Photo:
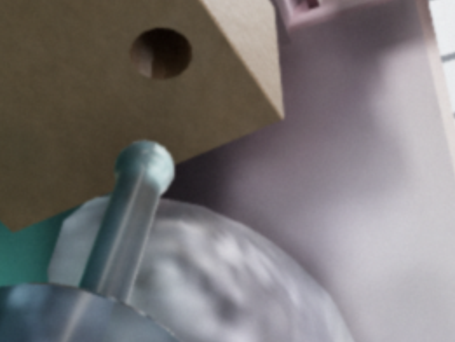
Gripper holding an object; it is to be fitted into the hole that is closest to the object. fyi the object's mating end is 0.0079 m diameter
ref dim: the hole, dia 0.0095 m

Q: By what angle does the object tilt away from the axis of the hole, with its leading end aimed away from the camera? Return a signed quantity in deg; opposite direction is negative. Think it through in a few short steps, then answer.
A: If it were straight, the object would be seen about 42° from end-on
It's seen about 45° from end-on
Its rear end leans 45 - 42 = 3° further from the camera, so its leading end points nearer to the camera
Answer: -3

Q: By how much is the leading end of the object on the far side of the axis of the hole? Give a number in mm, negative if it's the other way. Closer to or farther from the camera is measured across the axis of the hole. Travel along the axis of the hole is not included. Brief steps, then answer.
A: Leading end at [150, 150], hole at [160, 54]
Gap along the axis ≈ 20.9 mm
Pushed straight in, it lands at [159, 59]
Its miss has a component of 4.9 px further from the camera
Scale that way ≈ 5.49 px/mm
Offset = 4.9 / 5.49 = 0.9 mm
Answer: 0.9

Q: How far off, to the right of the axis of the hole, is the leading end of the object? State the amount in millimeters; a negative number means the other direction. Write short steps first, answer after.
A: Leading end at [150, 150], hole at [160, 54]
Gap along the axis ≈ 20.9 mm
Pushed straight in, it lands at [159, 59]
Its miss has a component of 1.2 px to the left
Scale that way ≈ 6.63 px/mm
Offset = 1.2 / 6.63 = 0.2 mm
Answer: -0.2

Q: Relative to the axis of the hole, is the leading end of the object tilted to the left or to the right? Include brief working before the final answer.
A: Leading end at [150, 150]
20 mm back along its center line: [112, 265]
If it were straight, that would be at [139, 266]
The difference has a component of 26.9 px to the left
At about 8.68 px/mm, that's 26.9 / 8.68 = 3.1 mm
Its rear end leans asin(3.1 / 20) = 9° that way, so its leading end points to the right
Answer: right

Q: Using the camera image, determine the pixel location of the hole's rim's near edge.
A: [163, 27]

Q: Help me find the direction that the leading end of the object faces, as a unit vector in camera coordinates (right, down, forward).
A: [0.32, -0.72, 0.62]

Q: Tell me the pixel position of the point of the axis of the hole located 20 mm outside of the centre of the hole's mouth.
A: [152, 141]
